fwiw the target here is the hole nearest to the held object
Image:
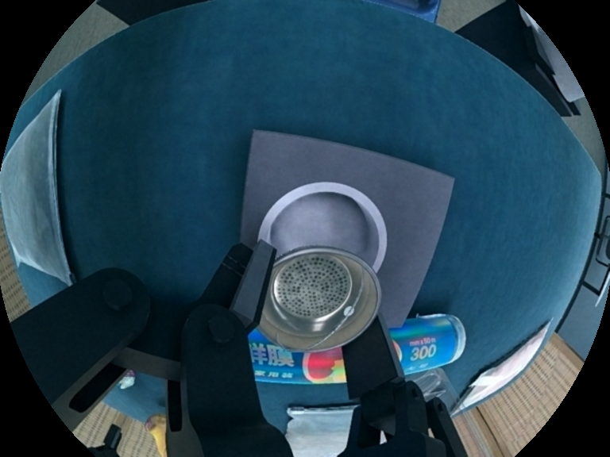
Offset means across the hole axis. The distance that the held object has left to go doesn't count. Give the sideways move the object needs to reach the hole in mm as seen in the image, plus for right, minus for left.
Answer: +9 mm
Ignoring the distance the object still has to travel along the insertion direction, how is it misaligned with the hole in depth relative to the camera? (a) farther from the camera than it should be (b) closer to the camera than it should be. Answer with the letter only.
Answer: a
